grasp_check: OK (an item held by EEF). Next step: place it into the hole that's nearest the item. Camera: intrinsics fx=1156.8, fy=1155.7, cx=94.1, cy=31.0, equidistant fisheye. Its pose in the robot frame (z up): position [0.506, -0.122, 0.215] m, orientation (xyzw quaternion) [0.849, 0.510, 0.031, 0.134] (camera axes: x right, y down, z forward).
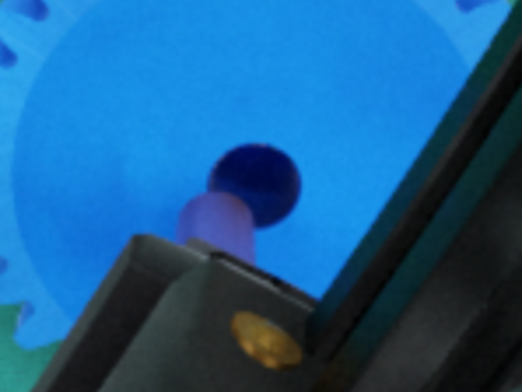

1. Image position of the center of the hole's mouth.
(254, 187)
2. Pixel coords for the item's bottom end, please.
(215, 225)
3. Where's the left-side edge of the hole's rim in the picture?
(209, 190)
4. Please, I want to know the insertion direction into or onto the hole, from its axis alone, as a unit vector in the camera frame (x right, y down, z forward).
[0.08, -0.26, 0.96]
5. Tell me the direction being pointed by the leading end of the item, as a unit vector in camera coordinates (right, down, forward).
[0.11, -0.25, 0.96]
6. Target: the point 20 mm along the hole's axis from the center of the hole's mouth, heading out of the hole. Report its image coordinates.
(260, 242)
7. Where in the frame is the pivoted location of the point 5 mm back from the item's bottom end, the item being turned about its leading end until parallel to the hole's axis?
(215, 239)
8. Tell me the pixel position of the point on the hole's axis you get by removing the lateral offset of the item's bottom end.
(254, 191)
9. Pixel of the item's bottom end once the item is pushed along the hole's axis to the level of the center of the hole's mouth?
(215, 220)
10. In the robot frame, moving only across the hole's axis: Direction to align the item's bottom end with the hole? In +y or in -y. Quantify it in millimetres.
8 mm +y
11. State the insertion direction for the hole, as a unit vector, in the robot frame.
[0.00, 0.00, -1.00]
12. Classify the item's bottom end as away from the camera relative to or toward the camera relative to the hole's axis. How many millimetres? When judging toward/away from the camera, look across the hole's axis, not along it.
5 mm away
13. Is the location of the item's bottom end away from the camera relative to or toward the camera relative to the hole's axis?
away
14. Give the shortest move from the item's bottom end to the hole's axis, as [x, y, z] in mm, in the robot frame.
[-2.3, 8.0, 0.0]
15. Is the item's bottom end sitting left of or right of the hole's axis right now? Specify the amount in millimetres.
7 mm left
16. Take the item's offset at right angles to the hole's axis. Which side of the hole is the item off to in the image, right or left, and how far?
Left, 7 mm
